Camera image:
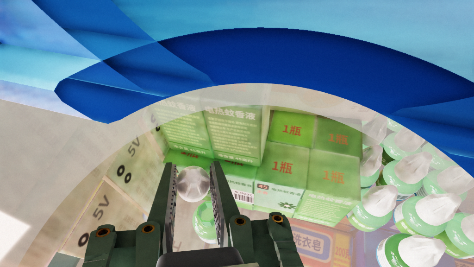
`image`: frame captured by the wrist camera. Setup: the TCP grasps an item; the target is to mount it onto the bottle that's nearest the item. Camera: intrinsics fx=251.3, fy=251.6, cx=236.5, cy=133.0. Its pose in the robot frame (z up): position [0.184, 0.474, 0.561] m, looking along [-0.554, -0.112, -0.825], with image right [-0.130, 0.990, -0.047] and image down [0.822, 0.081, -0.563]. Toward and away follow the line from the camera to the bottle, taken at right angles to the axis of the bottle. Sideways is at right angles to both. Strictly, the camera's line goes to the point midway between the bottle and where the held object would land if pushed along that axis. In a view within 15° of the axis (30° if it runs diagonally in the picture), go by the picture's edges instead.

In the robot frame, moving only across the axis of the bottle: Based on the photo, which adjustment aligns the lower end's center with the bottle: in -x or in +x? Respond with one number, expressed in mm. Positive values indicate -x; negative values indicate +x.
-6
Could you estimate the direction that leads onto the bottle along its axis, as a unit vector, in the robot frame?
[0.00, 0.00, -1.00]
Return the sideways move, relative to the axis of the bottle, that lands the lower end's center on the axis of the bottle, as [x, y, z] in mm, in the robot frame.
[5.7, 5.9, 0.0]
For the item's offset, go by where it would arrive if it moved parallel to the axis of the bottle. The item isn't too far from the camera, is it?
Yes, it is.
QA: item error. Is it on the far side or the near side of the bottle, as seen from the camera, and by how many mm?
Far side, 8 mm
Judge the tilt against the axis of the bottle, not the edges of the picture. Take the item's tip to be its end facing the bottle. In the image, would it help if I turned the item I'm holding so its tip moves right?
Yes
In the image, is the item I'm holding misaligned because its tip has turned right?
No
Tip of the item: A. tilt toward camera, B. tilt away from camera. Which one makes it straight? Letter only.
A
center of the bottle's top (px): (207, 211)
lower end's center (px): (193, 185)
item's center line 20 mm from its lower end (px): (193, 180)
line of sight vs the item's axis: 10 degrees
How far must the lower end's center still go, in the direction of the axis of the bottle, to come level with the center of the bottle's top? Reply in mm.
Can't tell exactly from this far: roughly 34 to 61 mm. A closer look would help.
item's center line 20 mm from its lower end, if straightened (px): (188, 175)
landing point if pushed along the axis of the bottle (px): (202, 205)
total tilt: 17 degrees
